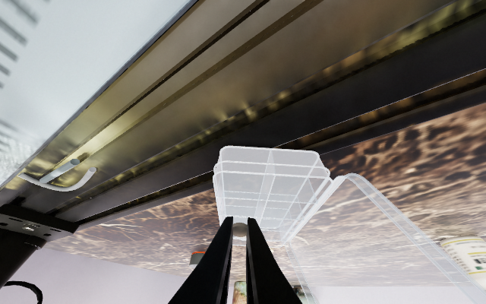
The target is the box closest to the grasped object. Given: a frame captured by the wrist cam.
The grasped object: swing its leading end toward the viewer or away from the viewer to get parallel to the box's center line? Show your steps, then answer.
Leading end at (240, 226)
10 mm back along its center line: (239, 242)
If it were straight, that would be at (239, 243)
The difference has a component of 1.1 px toward the viewer
At about 0.5 px/mm, that's 1.1 / 0.5 = 2.2 mm
Its rear end leans asin(2.2 / 10) = 13° that way, so its leading end points away from the viewer
Answer: toward
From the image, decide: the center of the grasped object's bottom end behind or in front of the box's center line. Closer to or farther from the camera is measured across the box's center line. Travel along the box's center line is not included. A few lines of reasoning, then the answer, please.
Leading end at (240, 226), box at (239, 222)
Gap along the axis ≈ 8.5 mm
Pushed straight in, it lands at (240, 213)
Its miss has a component of 9.4 px toward the viewer
Scale that way ≈ 0.57 px/mm
Offset = 9.4 / 0.57 = 16.5 mm
Answer: in front
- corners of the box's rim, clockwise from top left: (219, 215), (260, 217), (257, 229), (221, 227)
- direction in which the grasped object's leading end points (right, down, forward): [0.05, -0.51, 0.86]
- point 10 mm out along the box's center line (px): (238, 237)
